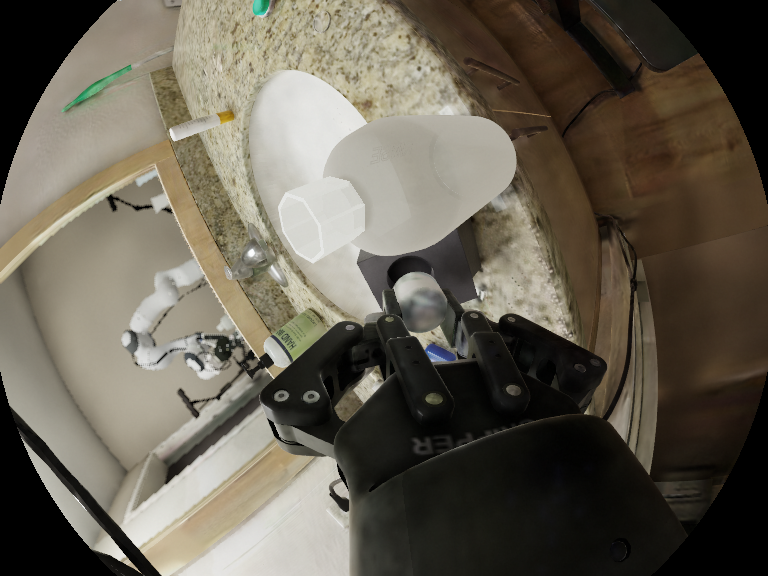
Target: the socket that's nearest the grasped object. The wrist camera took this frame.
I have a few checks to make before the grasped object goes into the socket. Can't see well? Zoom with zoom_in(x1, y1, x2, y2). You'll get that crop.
zoom_in(380, 230, 500, 350)
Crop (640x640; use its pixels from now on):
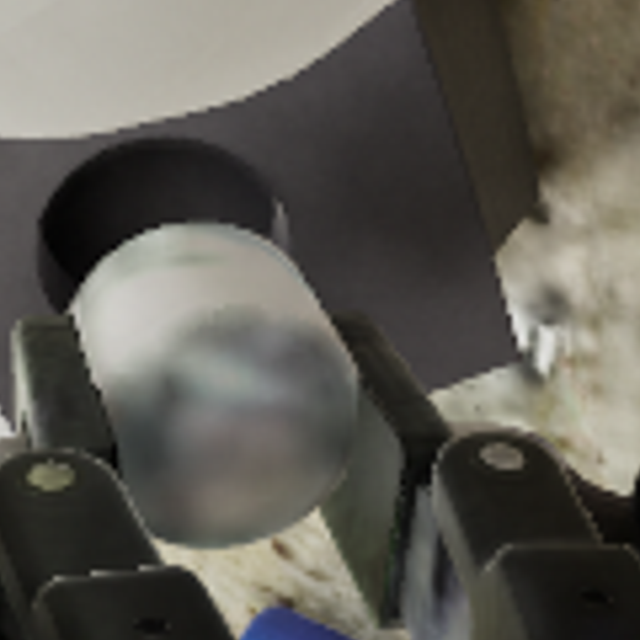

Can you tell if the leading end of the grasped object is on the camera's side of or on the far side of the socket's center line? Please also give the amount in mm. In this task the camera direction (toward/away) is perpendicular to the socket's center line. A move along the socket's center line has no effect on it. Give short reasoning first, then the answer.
Leading end at (190, 342), socket at (162, 253)
Gap along the axis ≈ 20.4 mm
Pushed straight in, it lands at (180, 259)
Its miss has a component of 8.2 px away from the camera
Scale that way ≈ 6.73 px/mm
Offset = 8.2 / 6.73 = 1.2 mm
Answer: 1.2 mm to the far side

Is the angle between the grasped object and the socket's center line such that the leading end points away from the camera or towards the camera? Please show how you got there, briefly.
Leading end at (190, 342)
20 mm back along its center line: (225, 427)
If it were straight, that would be at (203, 442)
The difference has a component of 11.1 px towards the camera
At about 7.59 px/mm, that's 11.1 / 7.59 = 1.5 mm
Its tail end leans asin(1.5 / 20) = 4° that way, so its leading end points away from the camera
Answer: away

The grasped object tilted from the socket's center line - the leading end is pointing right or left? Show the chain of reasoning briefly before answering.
Leading end at (190, 342)
20 mm back along its center line: (225, 427)
If it were straight, that would be at (203, 442)
The difference has a component of 23.2 px right
At about 9.39 px/mm, that's 23.2 / 9.39 = 2.5 mm
Its tail end leans asin(2.5 / 20) = 7° that way, so its leading end points left
Answer: left

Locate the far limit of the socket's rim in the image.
(175, 359)

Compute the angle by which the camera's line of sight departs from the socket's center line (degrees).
29

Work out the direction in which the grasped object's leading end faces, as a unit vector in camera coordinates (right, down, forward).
[-0.08, -0.43, 0.90]

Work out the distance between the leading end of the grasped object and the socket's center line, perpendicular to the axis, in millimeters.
2.5
